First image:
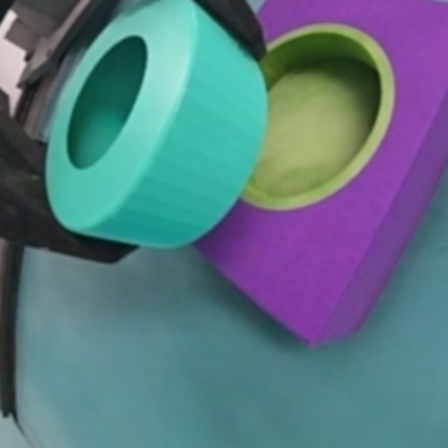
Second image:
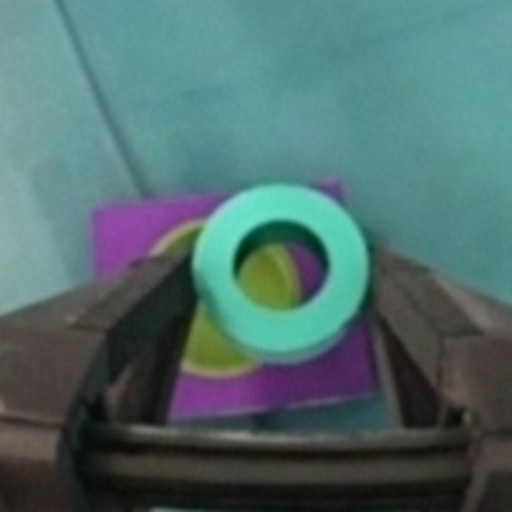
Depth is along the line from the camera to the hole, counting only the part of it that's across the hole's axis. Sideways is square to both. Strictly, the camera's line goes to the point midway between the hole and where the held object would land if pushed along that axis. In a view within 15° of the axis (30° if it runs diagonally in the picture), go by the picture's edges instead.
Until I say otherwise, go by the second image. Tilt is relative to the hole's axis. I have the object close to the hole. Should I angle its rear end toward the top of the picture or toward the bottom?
Bottom

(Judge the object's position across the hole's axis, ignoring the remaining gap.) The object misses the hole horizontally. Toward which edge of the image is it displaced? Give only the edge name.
right

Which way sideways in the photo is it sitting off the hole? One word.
right

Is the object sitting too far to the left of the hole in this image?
No

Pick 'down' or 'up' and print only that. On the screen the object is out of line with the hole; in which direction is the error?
down

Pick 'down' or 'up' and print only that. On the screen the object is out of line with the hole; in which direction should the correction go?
up
